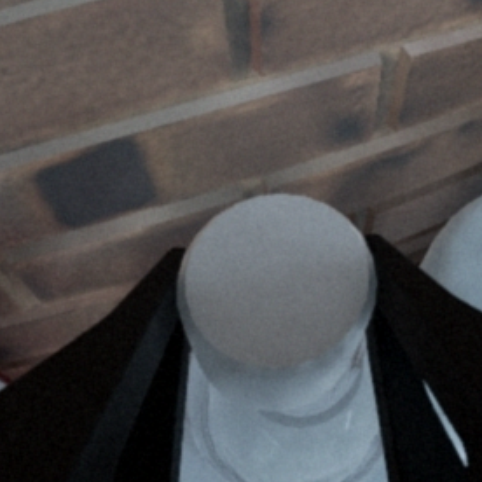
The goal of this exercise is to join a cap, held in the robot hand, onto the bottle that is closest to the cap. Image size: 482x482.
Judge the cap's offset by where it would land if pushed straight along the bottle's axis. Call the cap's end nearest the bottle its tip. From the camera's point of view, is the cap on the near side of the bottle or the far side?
The near side.
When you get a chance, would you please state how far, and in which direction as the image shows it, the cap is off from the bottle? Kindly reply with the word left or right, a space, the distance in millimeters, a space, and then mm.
left 7.0 mm
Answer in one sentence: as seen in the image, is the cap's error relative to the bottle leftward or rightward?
Its error is leftward.
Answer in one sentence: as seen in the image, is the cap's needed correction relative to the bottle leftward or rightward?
Its needed correction is rightward.
